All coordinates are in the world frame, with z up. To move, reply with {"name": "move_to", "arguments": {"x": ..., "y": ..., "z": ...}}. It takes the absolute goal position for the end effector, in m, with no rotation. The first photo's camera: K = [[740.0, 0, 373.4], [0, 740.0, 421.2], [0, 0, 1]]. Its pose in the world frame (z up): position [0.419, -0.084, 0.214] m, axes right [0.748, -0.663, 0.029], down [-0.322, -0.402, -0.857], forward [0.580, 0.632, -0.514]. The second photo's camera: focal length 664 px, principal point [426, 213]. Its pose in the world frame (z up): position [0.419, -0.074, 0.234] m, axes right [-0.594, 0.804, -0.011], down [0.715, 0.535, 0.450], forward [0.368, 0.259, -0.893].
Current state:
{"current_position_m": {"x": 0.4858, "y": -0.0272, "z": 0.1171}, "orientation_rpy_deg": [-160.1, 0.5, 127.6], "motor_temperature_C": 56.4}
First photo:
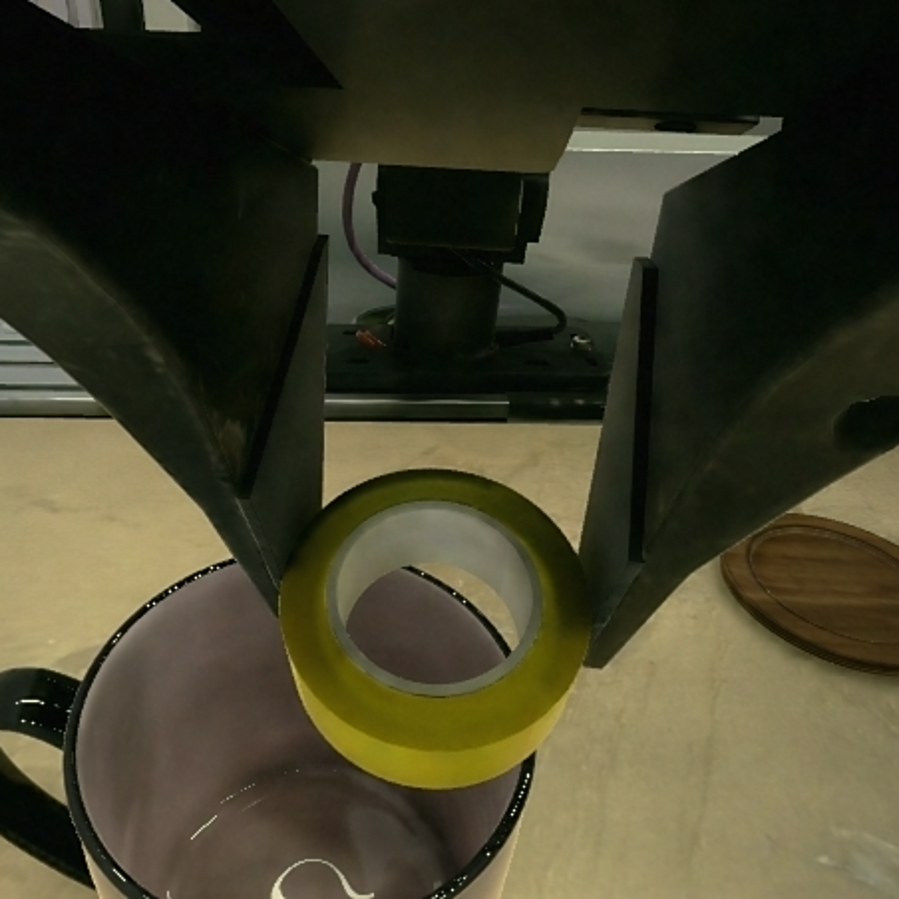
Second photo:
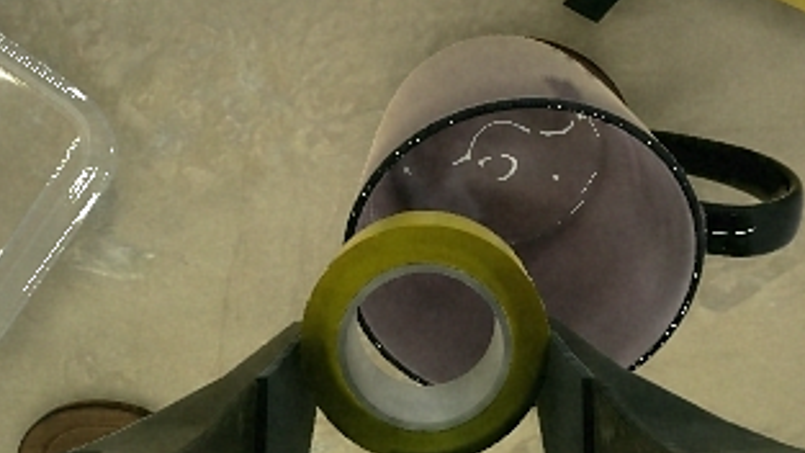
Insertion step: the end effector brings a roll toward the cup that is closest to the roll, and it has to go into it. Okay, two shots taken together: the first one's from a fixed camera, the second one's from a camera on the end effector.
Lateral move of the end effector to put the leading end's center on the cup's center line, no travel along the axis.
{"name": "move_to", "arguments": {"x": 0.4748, "y": -0.0059, "z": 0.1171}}
